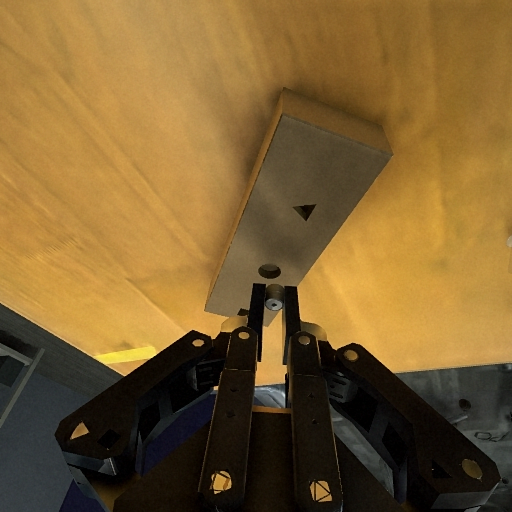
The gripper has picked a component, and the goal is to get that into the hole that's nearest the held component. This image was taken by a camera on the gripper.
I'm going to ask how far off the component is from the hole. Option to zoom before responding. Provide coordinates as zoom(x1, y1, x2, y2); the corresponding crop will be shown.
zoom(230, 230, 330, 330)
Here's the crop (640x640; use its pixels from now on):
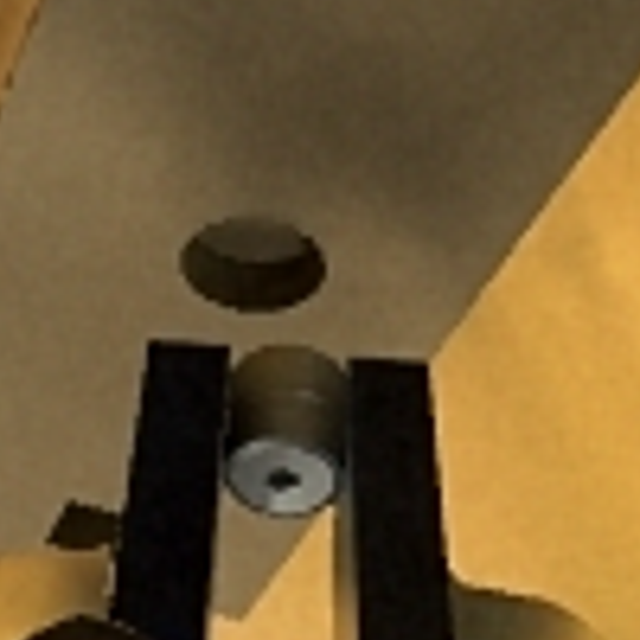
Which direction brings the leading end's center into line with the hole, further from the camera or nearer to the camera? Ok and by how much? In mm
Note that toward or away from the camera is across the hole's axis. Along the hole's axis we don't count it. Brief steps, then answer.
Leading end at (289, 383), hole at (253, 266)
Gap along the axis ≈ 18.4 mm
Pushed straight in, it lands at (297, 225)
Its miss has a component of 44.4 px nearer to the camera
Scale that way ≈ 6.96 px/mm
Offset = 44.4 / 6.96 = 6.4 mm
Answer: 6.4 mm further
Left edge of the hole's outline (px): (180, 261)
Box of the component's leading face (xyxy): [228, 341, 350, 424]
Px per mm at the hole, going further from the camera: 6.8
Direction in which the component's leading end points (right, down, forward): [0.09, -0.66, 0.75]
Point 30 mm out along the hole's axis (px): (233, 535)
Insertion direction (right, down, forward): [0.08, -0.73, 0.68]
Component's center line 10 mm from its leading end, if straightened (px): (284, 480)
